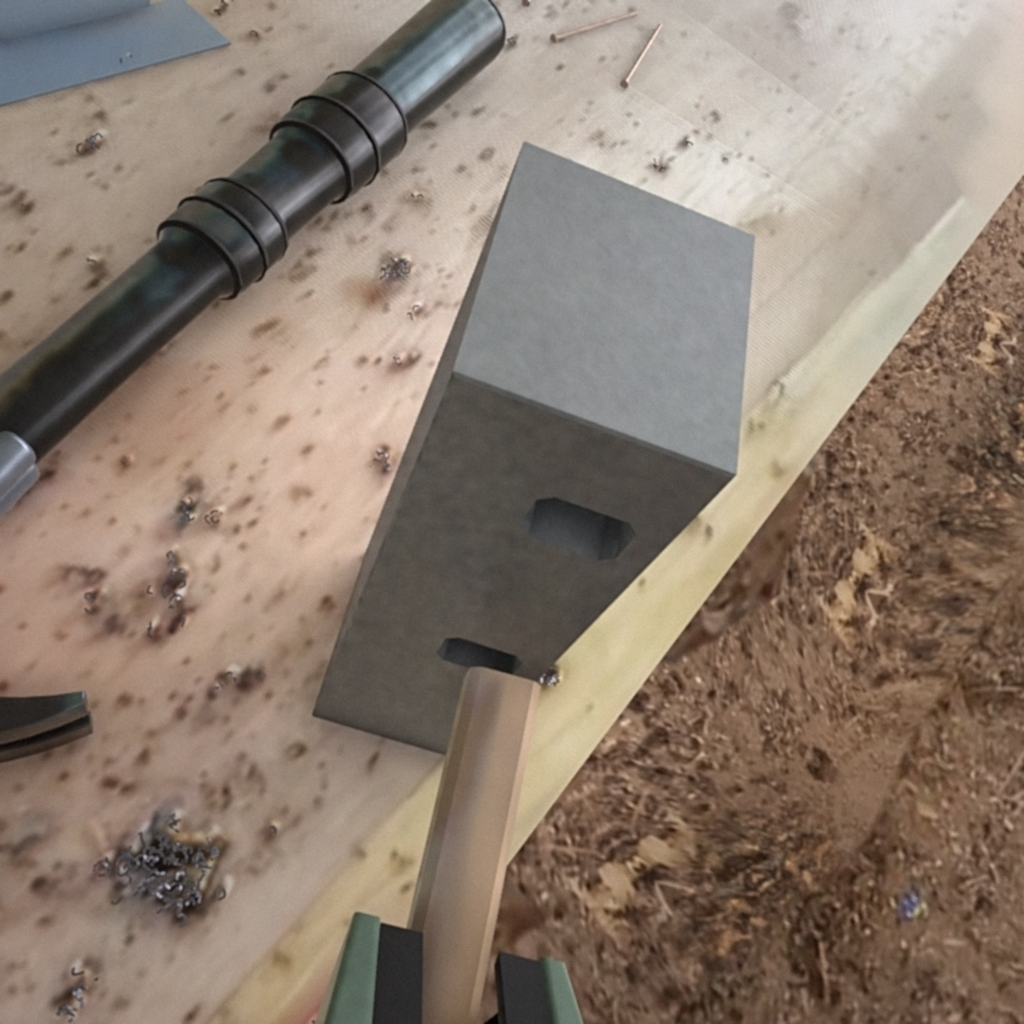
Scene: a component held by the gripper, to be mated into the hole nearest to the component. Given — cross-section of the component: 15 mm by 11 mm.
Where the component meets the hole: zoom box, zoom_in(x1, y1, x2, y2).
zoom_in(310, 490, 750, 930)
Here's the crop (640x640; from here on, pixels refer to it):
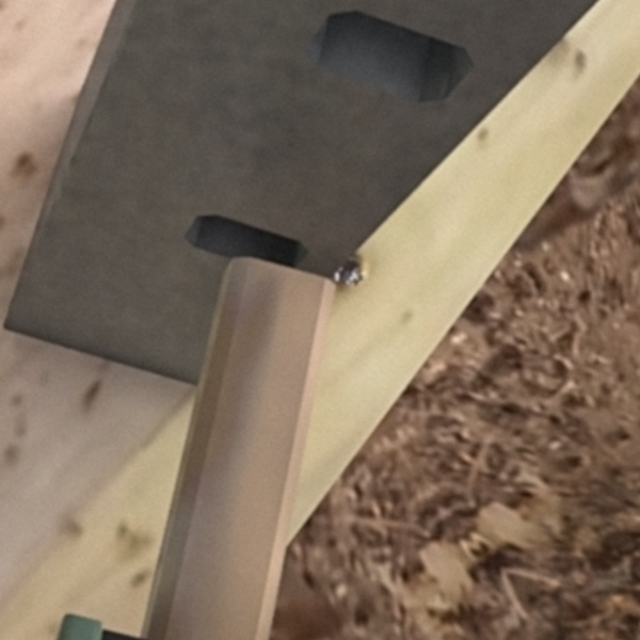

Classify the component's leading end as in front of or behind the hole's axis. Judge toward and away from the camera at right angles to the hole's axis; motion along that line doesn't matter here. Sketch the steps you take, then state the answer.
Leading end at (279, 278), hole at (245, 244)
Gap along the axis ≈ 6.4 mm
Pushed straight in, it lands at (288, 237)
Its miss has a component of 15.9 px toward the viewer
Scale that way ≈ 2.85 px/mm
Offset = 15.9 / 2.85 = 5.6 mm
Final answer: in front

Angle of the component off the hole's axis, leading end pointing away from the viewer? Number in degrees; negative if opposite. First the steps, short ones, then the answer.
If it were straight, the component would be seen about 67° from end-on
It's seen about 72° from end-on
Its tail end leans 72 - 67 = 5° away from the viewer, so its leading end points toward the viewer
Final answer: -5

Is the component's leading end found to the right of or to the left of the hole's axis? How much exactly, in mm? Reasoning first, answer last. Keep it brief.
Leading end at (279, 278), hole at (245, 244)
Gap along the axis ≈ 6.4 mm
Pushed straight in, it lands at (288, 237)
Its miss has a component of 40.0 px to the right
Scale that way ≈ 6.82 px/mm
Offset = 40.0 / 6.82 = 5.9 mm
Final answer: right, 5.9 mm

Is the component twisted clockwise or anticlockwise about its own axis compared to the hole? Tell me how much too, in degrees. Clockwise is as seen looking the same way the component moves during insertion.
anticlockwise, 3°

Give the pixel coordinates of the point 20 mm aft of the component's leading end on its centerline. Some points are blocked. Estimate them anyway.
(250, 417)

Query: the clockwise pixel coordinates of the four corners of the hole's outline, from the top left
(201, 209), (315, 245), (287, 276), (179, 242)

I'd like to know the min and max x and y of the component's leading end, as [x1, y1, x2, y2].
[221, 253, 339, 301]
